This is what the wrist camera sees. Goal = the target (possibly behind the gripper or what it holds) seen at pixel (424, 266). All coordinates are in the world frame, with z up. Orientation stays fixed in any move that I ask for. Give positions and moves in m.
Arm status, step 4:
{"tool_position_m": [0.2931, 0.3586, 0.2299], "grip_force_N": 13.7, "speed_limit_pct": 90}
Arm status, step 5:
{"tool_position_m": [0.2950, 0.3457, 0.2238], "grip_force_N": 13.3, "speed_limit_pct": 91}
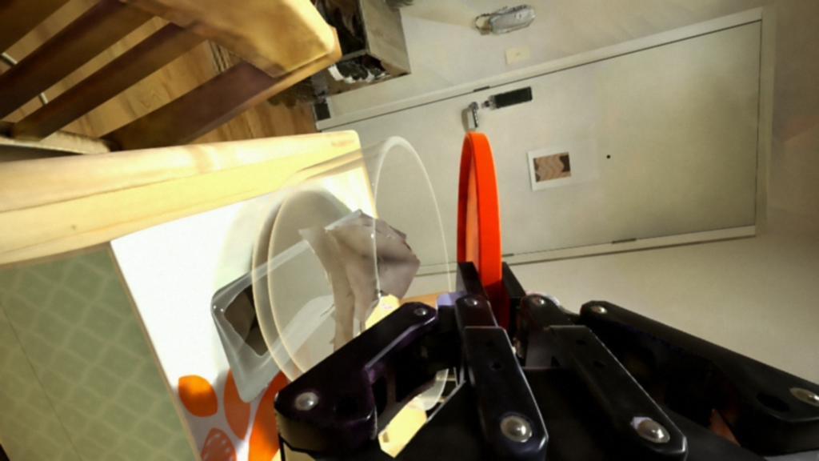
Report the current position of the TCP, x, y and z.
[0.2950, 0.3457, 0.2238]
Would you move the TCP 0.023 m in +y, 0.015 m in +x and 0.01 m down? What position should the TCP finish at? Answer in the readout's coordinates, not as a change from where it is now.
[0.3100, 0.3687, 0.2138]
